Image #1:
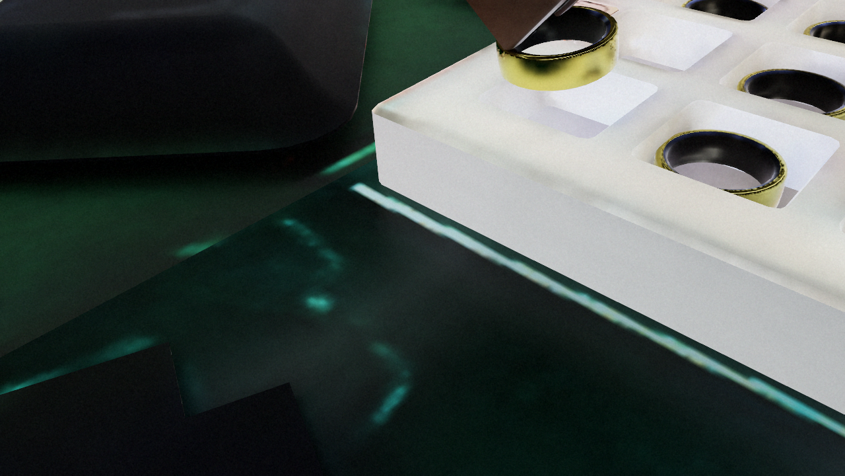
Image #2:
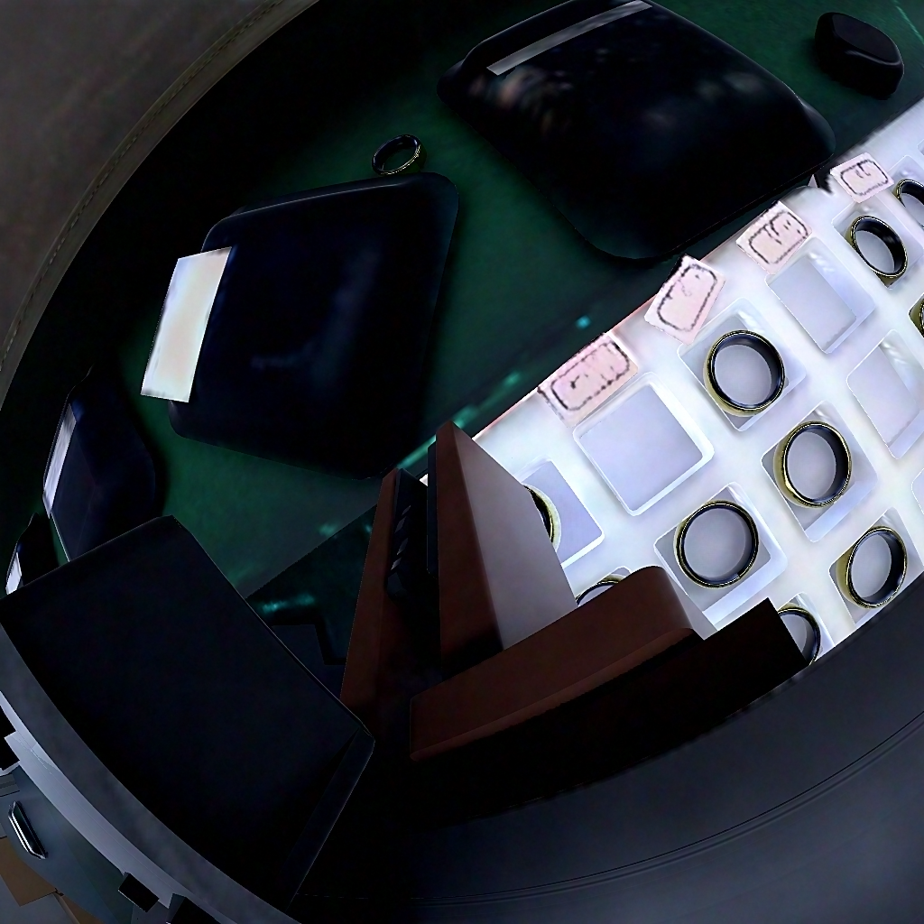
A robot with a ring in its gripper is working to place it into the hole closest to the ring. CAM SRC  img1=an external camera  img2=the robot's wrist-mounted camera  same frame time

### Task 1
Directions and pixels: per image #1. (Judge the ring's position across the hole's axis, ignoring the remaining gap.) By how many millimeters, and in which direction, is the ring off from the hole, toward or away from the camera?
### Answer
1.9 mm toward the camera
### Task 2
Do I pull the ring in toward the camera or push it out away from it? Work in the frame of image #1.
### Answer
Push it out away from the camera, 1.9 mm.
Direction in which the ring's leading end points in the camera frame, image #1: [0.17, 0.76, 0.63]
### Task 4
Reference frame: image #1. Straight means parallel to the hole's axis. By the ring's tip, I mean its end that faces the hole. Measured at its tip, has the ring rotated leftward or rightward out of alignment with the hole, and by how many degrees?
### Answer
Rightward, 7°
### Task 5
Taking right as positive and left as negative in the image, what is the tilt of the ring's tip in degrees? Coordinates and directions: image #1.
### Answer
7°
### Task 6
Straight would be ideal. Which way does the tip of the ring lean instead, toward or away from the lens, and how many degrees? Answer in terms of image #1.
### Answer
Away from the lens, 3°
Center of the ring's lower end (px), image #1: (557, 63)
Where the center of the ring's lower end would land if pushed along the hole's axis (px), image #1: (555, 96)
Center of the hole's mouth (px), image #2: (533, 524)
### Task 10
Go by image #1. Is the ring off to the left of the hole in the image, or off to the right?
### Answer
It's off to the left.
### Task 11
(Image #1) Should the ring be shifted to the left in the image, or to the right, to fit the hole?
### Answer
It should be shifted to the right.
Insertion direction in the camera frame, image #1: [0.05, 0.79, 0.62]
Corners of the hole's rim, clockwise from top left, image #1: (475, 98), (550, 54), (660, 87), (588, 140)
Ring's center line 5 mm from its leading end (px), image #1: (556, 40)
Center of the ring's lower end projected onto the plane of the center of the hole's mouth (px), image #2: (522, 527)
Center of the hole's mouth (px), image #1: (567, 93)
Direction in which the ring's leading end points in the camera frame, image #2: [0.46, 0.07, 0.89]
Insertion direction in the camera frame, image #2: [0.34, 0.08, 0.94]
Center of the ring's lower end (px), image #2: (516, 529)
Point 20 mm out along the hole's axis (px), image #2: (516, 530)
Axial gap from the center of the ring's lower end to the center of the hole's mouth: 7.3 mm
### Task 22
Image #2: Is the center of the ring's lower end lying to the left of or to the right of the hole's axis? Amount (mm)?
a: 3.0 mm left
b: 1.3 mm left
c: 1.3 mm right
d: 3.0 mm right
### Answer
a
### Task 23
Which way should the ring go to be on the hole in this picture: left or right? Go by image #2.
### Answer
right
